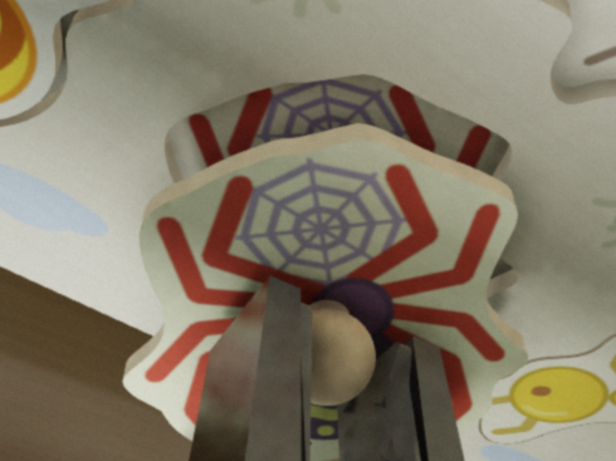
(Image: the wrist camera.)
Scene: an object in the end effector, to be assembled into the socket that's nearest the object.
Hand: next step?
Tilt the object's tail end 6° to the left and 10° further from the camera, pivoting on its leading end. Shift the object 2.5 mm further from the camera. Then slide it straight in.
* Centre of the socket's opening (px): (328, 242)
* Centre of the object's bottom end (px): (321, 320)
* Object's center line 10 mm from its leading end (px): (323, 373)
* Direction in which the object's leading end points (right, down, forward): [-0.03, -0.70, 0.72]
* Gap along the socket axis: 16.5 mm
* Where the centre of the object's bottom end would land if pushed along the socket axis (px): (332, 232)
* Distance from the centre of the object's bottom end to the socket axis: 2.5 mm
